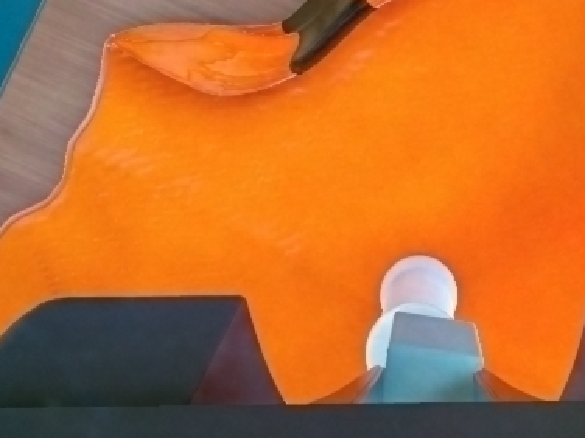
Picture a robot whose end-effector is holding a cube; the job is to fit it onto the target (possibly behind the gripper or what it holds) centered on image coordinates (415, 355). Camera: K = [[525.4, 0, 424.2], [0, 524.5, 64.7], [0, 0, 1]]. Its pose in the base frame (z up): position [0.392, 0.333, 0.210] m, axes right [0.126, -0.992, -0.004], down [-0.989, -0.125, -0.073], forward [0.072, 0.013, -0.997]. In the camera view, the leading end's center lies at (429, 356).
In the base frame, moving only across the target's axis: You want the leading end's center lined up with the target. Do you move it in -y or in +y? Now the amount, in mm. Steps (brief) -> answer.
Move right ≈ -3.9 mm, along [0.11, -0.99, 0.00]
Move away from the camera ≈ 0.0 mm, along [-0.99, -0.11, 0.00]
y: -3.9 × -0.99 + 0.0 × -0.11 = 3.9 mm
=> +y, 3.9 mm
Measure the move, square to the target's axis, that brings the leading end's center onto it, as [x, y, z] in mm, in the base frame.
[-0.4, 3.9, 0.0]
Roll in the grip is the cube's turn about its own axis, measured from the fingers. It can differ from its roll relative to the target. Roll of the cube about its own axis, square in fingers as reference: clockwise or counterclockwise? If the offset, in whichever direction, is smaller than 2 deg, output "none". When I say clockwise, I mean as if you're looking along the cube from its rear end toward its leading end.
clockwise
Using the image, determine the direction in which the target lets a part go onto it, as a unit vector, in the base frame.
[0.00, 0.00, -1.00]
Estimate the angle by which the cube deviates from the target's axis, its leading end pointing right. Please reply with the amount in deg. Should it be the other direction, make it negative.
0
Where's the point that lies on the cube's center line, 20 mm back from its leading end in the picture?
(429, 393)
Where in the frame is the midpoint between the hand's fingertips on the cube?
(422, 378)
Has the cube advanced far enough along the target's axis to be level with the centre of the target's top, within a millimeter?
yes
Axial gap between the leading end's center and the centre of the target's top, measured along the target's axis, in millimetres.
0.5 mm
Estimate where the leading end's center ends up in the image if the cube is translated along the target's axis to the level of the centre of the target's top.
(429, 355)
